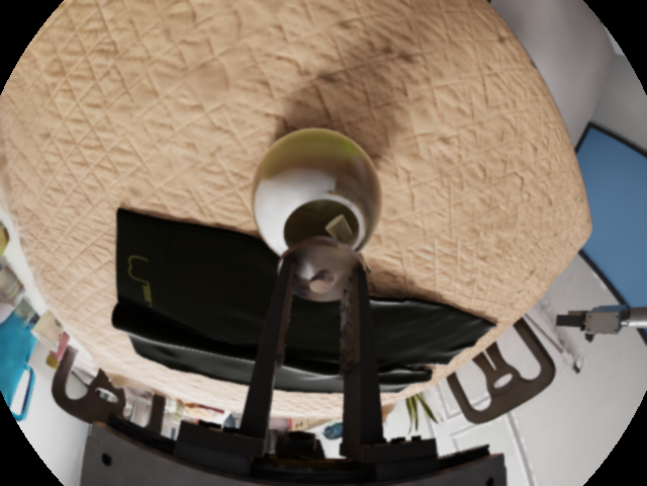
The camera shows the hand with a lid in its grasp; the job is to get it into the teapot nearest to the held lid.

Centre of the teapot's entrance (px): [321, 233]
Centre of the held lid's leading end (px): [322, 260]
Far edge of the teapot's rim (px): [325, 261]
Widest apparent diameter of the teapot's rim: 76 px
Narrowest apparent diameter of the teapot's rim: 62 px
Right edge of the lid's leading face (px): [354, 259]
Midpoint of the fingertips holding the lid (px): [320, 281]
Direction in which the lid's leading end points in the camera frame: [0.04, -0.67, 0.74]
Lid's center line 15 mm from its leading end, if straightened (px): [324, 281]
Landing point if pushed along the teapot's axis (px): [321, 255]

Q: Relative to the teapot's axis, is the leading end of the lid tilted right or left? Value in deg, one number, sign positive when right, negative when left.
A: 8.3

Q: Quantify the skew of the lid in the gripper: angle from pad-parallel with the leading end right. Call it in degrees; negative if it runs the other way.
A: -0.1

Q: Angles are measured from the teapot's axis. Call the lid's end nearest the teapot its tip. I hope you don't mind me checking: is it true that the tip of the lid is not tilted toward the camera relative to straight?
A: No

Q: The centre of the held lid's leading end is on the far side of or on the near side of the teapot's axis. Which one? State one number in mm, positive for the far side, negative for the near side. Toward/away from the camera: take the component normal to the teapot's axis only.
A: 14.7

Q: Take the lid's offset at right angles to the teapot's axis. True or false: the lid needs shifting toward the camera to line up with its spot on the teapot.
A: True
